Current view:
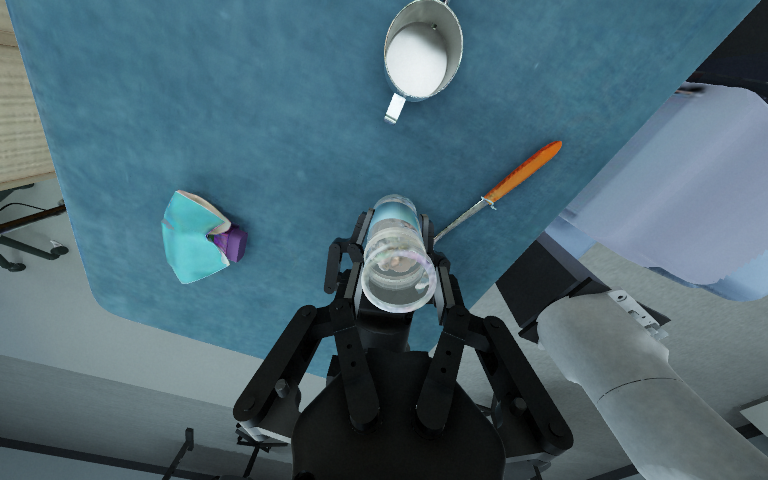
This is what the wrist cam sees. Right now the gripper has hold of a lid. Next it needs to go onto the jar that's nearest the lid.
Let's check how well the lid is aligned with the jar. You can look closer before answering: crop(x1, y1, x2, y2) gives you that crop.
crop(330, 200, 470, 340)
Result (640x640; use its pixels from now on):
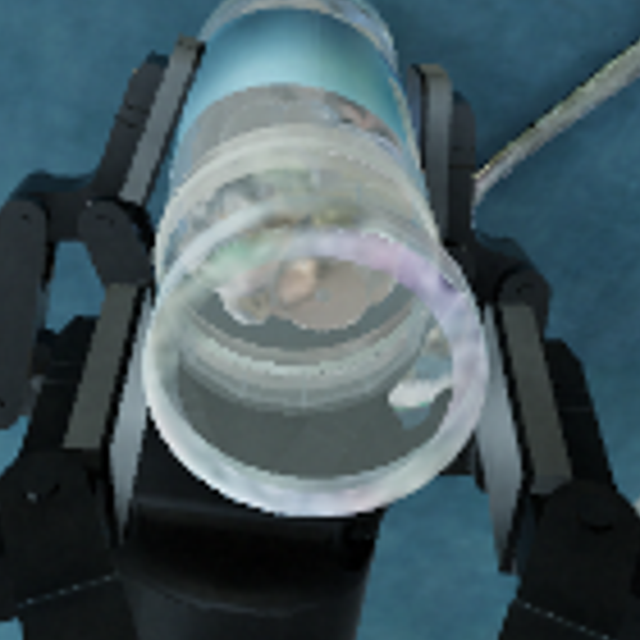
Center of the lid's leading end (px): (314, 345)
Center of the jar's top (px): (301, 306)
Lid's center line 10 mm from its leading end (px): (314, 378)
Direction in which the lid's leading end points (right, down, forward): [0.05, -0.39, 0.92]
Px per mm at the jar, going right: 5.5
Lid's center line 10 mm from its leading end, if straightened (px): (314, 385)
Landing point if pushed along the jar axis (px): (313, 294)
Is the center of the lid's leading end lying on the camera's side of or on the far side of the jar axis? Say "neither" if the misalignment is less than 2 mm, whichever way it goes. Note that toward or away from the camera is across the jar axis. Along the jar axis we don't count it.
Camera's side
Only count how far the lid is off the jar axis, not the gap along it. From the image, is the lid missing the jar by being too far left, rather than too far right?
No
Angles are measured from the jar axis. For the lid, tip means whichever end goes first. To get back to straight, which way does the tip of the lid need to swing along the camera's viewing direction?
Toward the camera
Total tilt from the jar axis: 8°
